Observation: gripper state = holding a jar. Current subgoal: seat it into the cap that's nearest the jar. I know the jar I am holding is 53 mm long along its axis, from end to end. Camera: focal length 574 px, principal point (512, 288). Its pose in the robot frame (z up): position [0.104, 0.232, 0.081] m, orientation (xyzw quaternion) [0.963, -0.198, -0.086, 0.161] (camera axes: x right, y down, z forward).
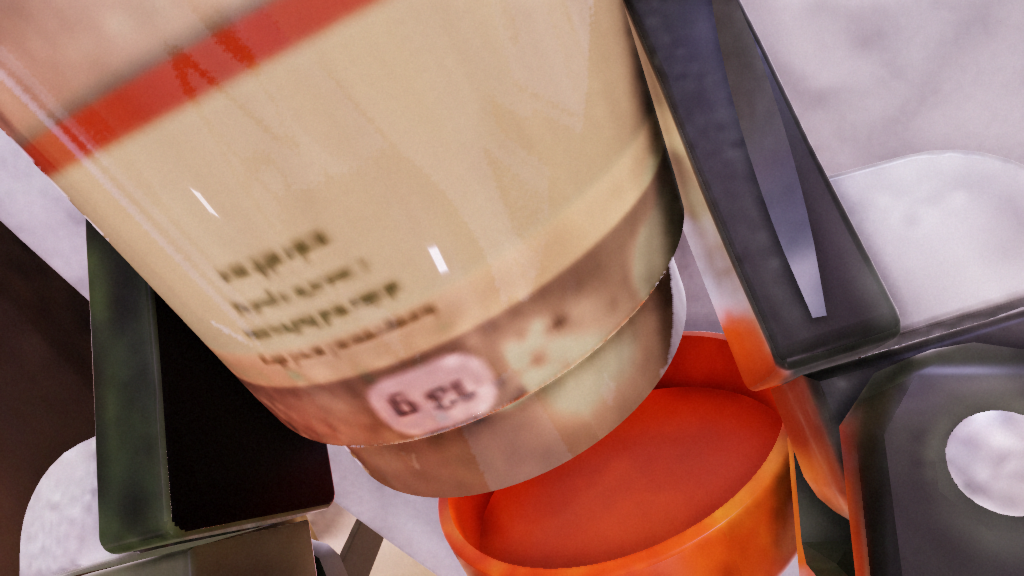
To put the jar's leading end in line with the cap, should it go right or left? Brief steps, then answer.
Leading end at (505, 340), cap at (602, 426)
Gap along the axis ≈ 14.9 mm
Pushed straight in, it lands at (557, 446)
Its miss has a component of 48.6 px left
Scale that way ≈ 8.46 px/mm
Offset = 48.6 / 8.46 = 5.7 mm
=> right
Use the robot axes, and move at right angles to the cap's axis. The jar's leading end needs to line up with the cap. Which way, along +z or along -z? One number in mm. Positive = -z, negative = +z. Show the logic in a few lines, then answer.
Move right ≈ 5.7 mm, along [0.97, 0.00, -0.24]
Move to the far side ≈ -0.3 mm, along [-0.24, 0.01, -0.97]
z: 5.7 × -0.24 + -0.3 × -0.97 = -1.1 mm
=> 1.1
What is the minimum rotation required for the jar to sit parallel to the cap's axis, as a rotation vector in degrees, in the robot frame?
[-14, 0, 1]
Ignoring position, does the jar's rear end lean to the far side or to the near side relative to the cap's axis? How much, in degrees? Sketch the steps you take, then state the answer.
If it were straight, the jar would be seen about 69° from end-on
It's seen about 56° from end-on
Its rear end leans 69 - 56 = 13° to the near side, so its leading end points to the far side
=> 13 degrees to the near side
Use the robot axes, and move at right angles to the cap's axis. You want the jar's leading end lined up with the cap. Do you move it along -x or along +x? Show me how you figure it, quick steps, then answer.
Move right ≈ 5.7 mm, along [0.97, 0.00, -0.24]
Move to the far side ≈ -0.3 mm, along [-0.24, 0.01, -0.97]
x: 5.7 × 0.97 + -0.3 × -0.24 = 5.6 mm
=> +x
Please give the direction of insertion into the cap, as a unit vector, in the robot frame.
[0.00, -1.00, -0.01]
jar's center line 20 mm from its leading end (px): (418, 186)
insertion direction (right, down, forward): [0.41, 0.87, 0.28]
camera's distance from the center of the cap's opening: 7.0 cm
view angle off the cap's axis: 58 degrees
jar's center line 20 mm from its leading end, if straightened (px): (424, 173)
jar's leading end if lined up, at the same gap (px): (553, 318)
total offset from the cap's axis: 5.8 mm
